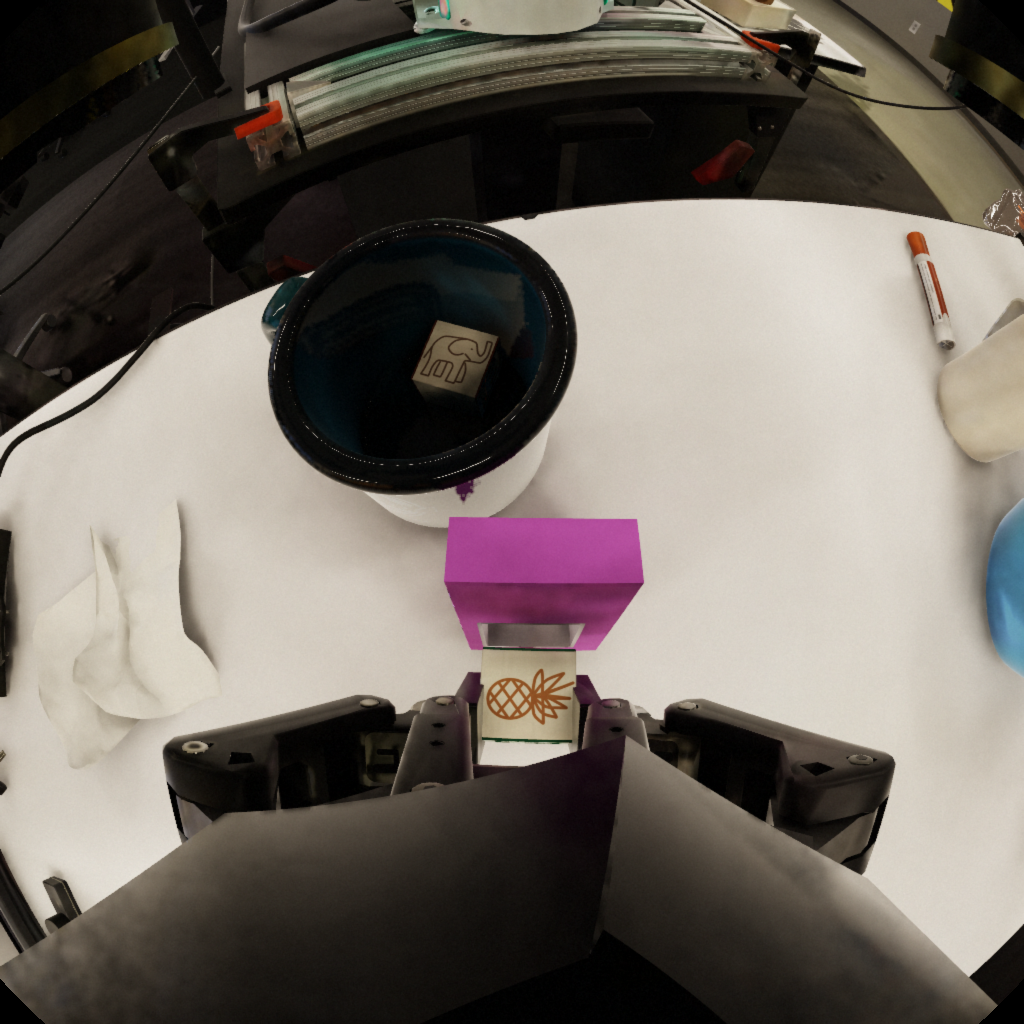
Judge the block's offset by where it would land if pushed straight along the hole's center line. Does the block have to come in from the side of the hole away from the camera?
No

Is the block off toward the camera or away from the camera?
toward the camera

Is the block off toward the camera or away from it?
toward

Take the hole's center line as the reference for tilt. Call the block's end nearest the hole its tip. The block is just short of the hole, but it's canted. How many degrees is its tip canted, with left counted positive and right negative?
-2°
